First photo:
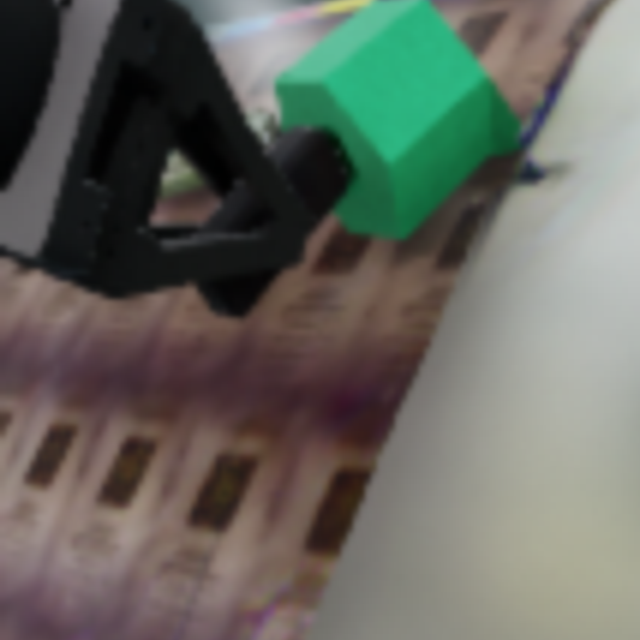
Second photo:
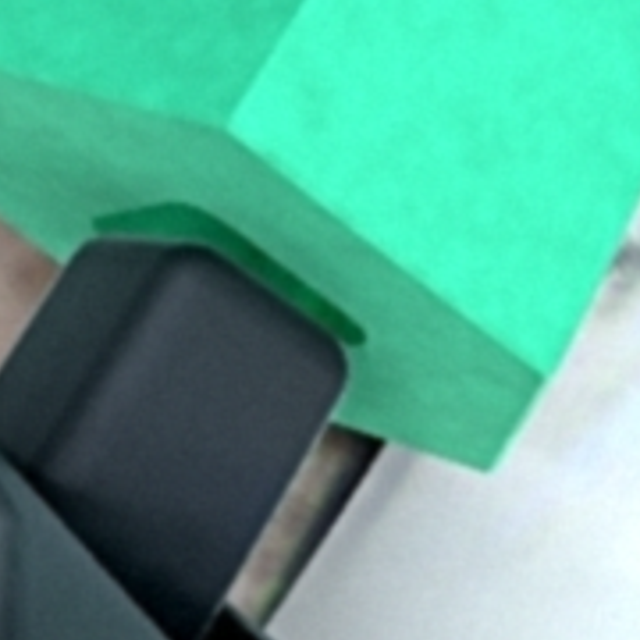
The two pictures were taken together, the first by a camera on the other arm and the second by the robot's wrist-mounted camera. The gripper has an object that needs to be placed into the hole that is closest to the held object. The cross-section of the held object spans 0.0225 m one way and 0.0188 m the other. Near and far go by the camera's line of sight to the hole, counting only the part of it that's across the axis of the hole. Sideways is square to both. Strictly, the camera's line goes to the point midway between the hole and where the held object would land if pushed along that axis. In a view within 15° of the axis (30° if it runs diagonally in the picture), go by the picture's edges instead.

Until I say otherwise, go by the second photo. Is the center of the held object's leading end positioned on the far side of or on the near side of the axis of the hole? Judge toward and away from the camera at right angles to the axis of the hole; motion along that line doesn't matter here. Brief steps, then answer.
The second photo: leading end at (227, 282), hole at (223, 281)
The first photo: leading end at (324, 151), hole at (335, 161)
Let g be the gap along the axis, d the offset away from the second photo's camera, and s the offset to the right in the second photo
s ≈ 0.3 mm
In the second photo it looks 0.0 mm out along the axis: 0.96 g + 0.29 d = 0.0
In the first photo it looks -4.2 mm across the axis (down is positive): 1.0 d = -4.2
Solving: g = 1.3 mm, d = -4.2 mm
Answer: near side
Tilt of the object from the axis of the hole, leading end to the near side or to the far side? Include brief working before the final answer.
If it were straight, the object would be seen about 73° from end-on
It's seen about 78° from end-on
Its rear end leans 78 - 73 = 5° to the far side, so its leading end points to the near side
Answer: near side
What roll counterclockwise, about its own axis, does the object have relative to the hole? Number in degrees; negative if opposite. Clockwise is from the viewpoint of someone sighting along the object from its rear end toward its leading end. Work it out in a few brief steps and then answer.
Across its leading end, its midline runs from (146, 223) to (305, 338)
Matched to the hole, that would run from (143, 223) to (309, 339)
So it's rolled about 4° clockwise
Answer: -4
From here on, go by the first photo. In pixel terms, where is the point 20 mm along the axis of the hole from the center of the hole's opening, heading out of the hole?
(291, 203)
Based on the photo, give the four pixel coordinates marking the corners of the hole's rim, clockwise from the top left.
(302, 126), (334, 127), (369, 196), (337, 193)
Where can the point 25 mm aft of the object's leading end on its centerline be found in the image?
(273, 210)
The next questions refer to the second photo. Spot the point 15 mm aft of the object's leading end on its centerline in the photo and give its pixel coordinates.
(129, 444)
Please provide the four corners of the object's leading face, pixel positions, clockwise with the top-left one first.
(94, 219), (206, 227), (373, 349), (245, 328)
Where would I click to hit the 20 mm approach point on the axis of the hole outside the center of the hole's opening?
(96, 487)
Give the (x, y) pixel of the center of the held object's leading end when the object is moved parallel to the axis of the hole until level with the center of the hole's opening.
(235, 270)
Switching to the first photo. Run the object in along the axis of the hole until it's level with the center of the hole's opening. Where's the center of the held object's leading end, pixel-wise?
(327, 149)
